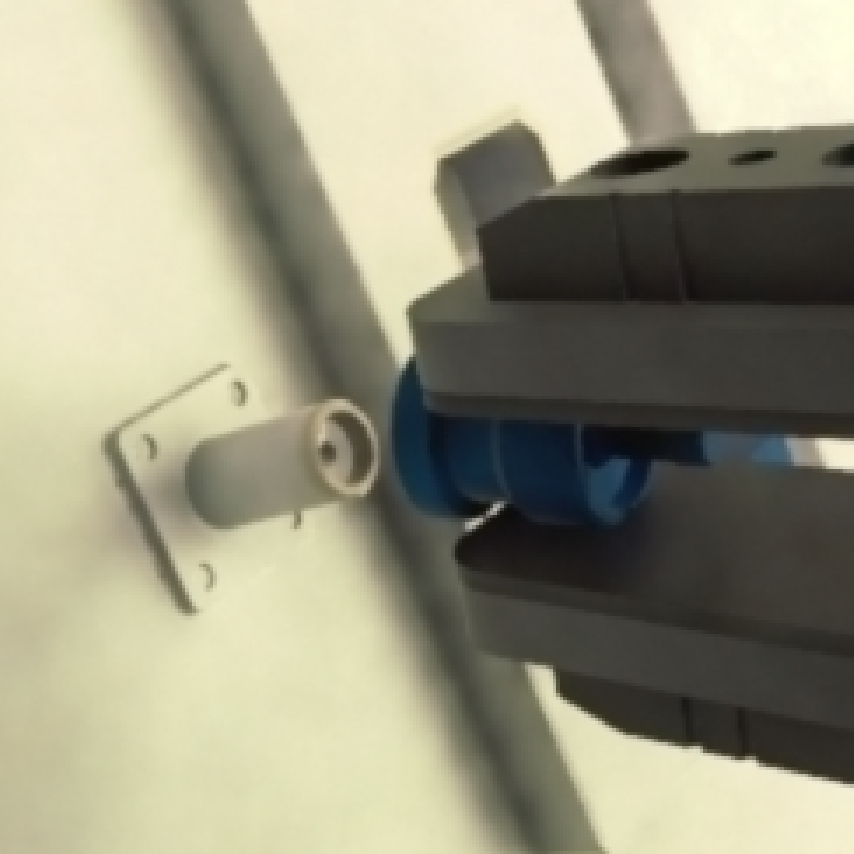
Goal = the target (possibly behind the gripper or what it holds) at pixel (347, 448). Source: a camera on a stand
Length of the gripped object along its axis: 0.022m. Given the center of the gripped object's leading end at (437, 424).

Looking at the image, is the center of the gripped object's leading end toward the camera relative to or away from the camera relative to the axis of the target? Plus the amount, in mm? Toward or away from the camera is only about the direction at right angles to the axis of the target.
Toward, 2.5 mm
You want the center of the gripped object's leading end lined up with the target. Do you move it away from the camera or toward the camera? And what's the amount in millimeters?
Away, 2.5 mm
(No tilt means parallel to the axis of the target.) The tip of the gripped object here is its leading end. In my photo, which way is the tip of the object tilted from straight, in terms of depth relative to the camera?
Toward the camera
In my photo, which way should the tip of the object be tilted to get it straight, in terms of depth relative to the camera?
Away from the camera
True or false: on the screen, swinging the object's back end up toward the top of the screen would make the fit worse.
False
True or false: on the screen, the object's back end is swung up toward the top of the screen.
False
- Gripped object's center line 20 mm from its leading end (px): (685, 437)
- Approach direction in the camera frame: [-0.69, 0.17, 0.70]
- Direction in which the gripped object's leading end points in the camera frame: [-0.80, -0.05, 0.60]
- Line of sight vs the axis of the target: 48°
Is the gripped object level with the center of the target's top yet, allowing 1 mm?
No
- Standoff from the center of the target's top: 11.8 mm
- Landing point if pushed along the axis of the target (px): (326, 452)
